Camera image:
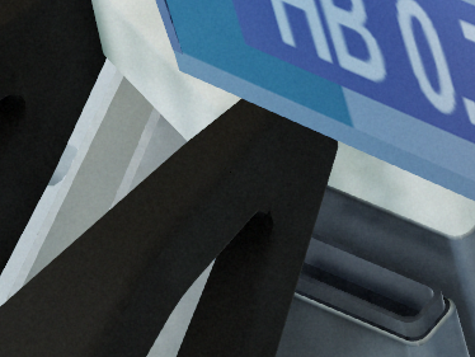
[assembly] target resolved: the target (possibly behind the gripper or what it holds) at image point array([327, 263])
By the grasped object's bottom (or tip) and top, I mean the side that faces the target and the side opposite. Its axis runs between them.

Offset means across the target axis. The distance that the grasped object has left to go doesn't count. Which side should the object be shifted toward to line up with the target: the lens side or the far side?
the lens side
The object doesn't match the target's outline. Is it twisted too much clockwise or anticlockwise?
clockwise
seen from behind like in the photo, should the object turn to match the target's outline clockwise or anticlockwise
anticlockwise
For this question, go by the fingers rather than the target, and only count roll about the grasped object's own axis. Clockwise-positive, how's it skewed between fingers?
+19.2°
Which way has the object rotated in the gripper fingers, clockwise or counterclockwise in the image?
Clockwise
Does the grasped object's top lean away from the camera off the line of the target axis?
yes
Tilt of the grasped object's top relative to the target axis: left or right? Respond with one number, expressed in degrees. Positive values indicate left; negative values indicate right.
-3.9
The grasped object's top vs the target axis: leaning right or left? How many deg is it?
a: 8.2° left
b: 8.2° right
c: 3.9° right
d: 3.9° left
c
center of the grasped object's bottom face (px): [196, 105]
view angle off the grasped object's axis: 49.1°
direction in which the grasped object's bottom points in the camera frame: [0.12, 0.75, 0.65]
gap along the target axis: 19.4 mm
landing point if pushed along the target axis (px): [232, 220]
